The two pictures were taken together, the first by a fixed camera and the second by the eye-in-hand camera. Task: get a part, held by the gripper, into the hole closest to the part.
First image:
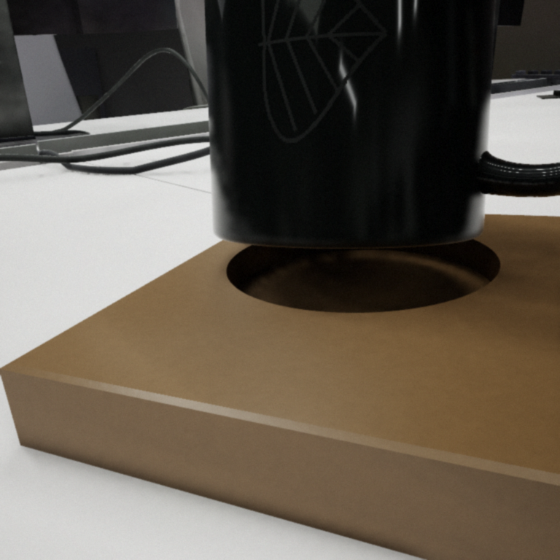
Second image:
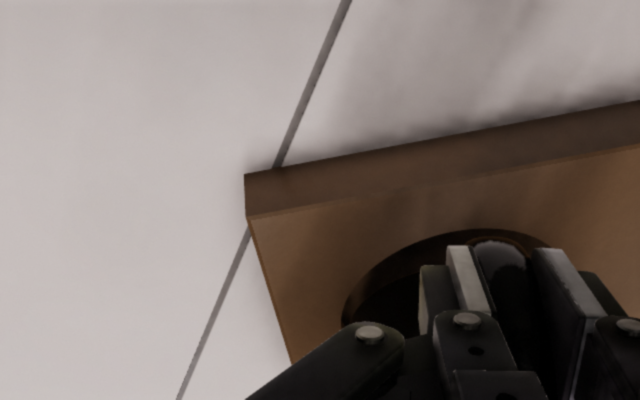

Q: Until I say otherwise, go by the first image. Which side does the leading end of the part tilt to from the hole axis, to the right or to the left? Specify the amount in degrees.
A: Left, 2°
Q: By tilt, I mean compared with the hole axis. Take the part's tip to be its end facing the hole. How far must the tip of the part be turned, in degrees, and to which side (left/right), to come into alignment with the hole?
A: 2 degrees, right
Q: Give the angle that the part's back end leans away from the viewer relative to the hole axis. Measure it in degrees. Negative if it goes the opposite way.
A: +11
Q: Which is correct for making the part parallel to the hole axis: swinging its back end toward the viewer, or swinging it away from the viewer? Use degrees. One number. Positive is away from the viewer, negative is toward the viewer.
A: -11
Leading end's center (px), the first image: (344, 233)
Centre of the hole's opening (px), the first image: (358, 258)
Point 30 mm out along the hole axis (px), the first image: (356, 162)
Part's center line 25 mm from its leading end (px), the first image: (344, 151)
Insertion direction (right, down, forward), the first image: [0.07, 0.93, 0.35]
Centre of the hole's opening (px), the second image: (454, 311)
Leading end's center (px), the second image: (461, 336)
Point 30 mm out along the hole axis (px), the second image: (478, 382)
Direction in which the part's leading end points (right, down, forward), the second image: [0.07, -0.70, 0.71]
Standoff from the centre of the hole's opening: 8.0 mm
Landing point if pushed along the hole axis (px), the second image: (455, 318)
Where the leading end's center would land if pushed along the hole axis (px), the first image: (345, 258)
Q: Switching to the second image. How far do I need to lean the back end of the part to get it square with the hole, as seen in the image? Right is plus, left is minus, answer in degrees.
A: 11°
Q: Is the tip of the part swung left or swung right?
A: It's swung right.
